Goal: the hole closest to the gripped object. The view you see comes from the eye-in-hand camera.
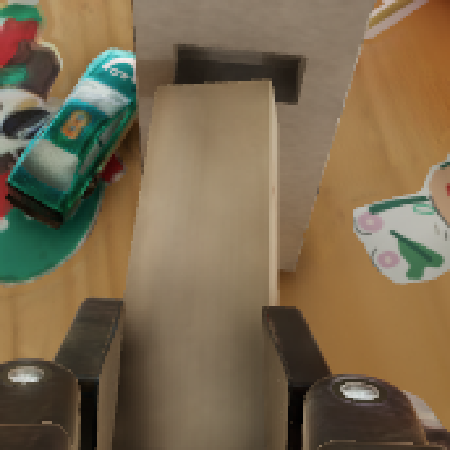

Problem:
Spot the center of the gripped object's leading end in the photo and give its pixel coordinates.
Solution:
[217, 104]

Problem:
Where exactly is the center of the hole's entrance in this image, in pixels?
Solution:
[237, 75]

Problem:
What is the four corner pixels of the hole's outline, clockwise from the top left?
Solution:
[171, 43], [308, 56], [297, 104], [171, 92]

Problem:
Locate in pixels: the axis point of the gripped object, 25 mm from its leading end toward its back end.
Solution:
[210, 199]

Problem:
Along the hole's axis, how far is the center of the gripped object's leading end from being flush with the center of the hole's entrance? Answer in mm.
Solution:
8 mm

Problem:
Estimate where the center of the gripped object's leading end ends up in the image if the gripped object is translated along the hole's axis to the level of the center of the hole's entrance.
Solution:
[220, 73]

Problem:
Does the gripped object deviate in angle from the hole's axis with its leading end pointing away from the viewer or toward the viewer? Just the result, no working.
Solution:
away

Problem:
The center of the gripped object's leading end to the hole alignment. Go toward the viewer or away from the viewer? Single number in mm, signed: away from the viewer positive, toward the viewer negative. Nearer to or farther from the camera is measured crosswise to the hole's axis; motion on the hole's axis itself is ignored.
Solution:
0

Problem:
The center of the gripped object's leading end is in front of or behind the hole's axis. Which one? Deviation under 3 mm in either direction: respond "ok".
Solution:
ok

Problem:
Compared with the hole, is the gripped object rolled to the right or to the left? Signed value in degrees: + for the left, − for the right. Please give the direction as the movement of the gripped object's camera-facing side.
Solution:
+11

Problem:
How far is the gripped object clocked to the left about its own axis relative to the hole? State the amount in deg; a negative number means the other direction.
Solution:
+11

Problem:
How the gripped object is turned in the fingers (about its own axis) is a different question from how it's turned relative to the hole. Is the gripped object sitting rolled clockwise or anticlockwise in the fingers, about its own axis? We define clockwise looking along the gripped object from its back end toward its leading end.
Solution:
anticlockwise

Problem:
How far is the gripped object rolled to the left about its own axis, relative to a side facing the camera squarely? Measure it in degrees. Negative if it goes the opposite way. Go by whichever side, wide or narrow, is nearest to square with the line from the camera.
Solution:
+11

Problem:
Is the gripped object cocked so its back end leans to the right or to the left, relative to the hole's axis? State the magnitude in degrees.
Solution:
1° right
